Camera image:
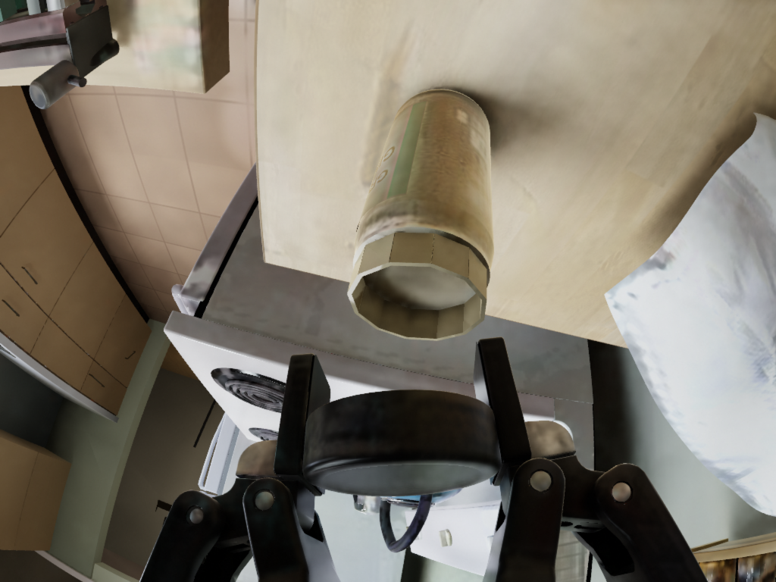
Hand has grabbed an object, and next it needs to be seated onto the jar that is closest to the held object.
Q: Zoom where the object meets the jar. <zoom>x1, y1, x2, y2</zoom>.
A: <zoom>240, 242, 580, 582</zoom>
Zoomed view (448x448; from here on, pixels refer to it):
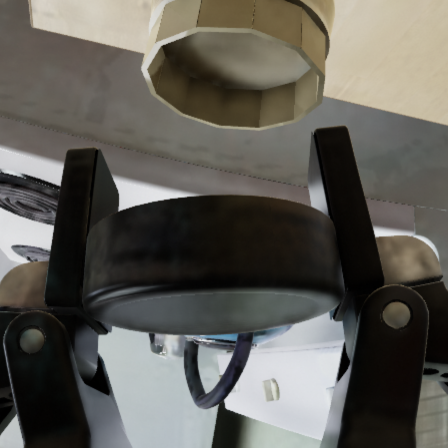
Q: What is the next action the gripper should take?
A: Tilt the object's back end 10° to the left and 6° away from the viewer, pivoting on its leading end. Then slide it straight on.
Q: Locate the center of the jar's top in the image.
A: (232, 86)
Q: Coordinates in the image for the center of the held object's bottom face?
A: (211, 242)
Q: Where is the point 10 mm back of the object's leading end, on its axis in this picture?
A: (213, 290)
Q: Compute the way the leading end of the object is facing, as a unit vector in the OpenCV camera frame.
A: [-0.03, -0.75, 0.66]
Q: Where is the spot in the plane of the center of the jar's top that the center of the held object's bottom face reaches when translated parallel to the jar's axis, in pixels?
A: (233, 87)
